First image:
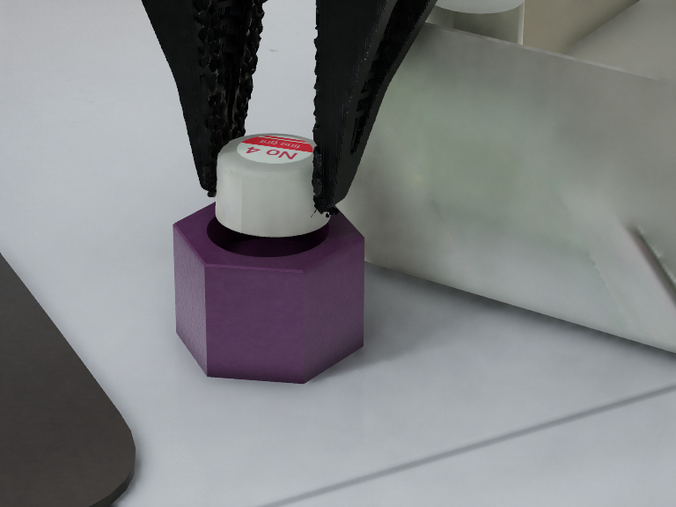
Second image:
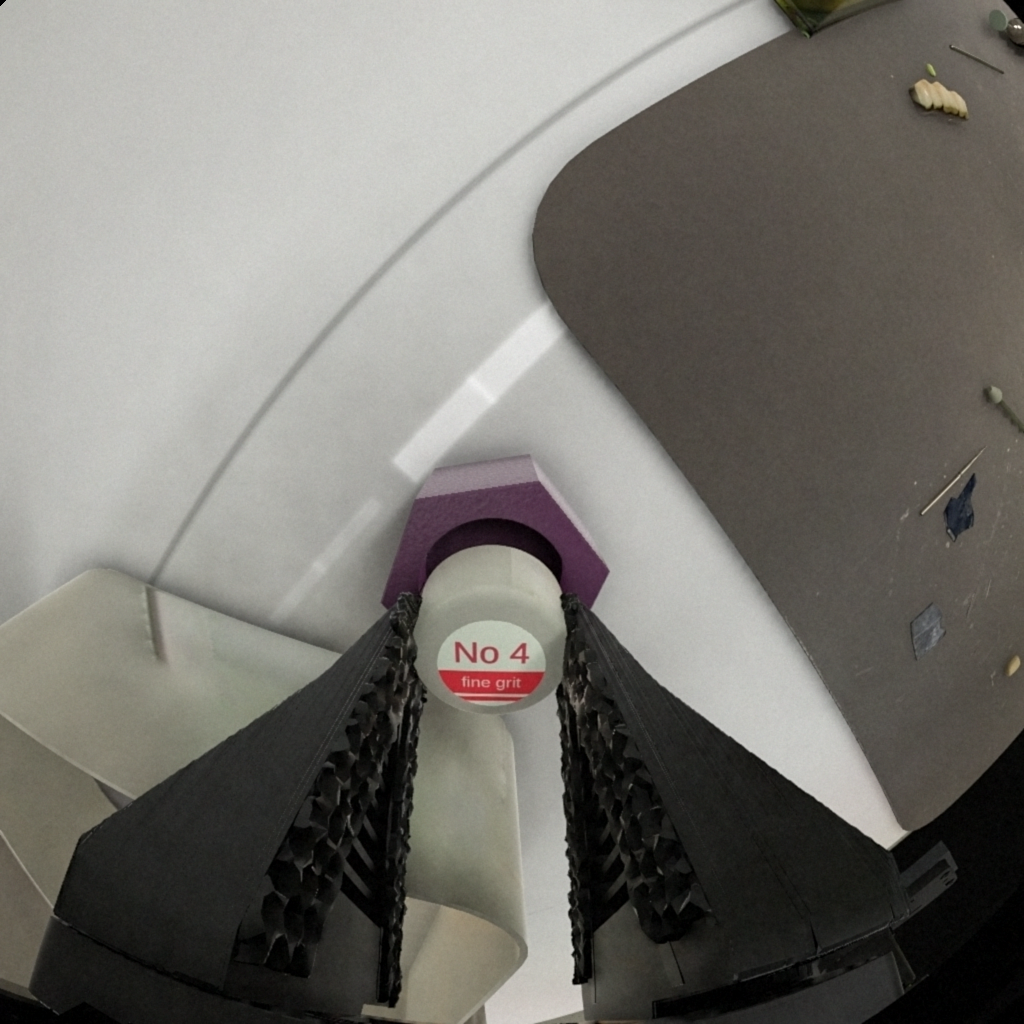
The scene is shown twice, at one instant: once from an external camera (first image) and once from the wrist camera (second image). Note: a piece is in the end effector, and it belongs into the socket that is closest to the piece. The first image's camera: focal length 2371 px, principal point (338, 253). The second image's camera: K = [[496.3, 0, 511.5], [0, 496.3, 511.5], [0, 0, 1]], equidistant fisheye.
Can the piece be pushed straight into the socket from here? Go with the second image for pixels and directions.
No. Tilt the piece's back end 4° toward the camera, pivoting on its leading end. Shift the piece 3.4 mm toward the camera. Then slide it straight in.
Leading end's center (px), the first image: (272, 214)
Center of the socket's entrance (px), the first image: (268, 229)
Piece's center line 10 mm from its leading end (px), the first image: (273, 179)
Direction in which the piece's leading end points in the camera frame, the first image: [-0.03, 0.92, 0.40]
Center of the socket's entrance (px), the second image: (493, 589)
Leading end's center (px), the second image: (492, 609)
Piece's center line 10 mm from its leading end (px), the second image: (491, 635)
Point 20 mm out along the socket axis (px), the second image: (492, 637)
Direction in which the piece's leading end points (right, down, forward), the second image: [-0.02, -0.34, 0.94]
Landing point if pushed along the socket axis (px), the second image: (492, 604)
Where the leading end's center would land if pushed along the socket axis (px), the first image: (273, 223)
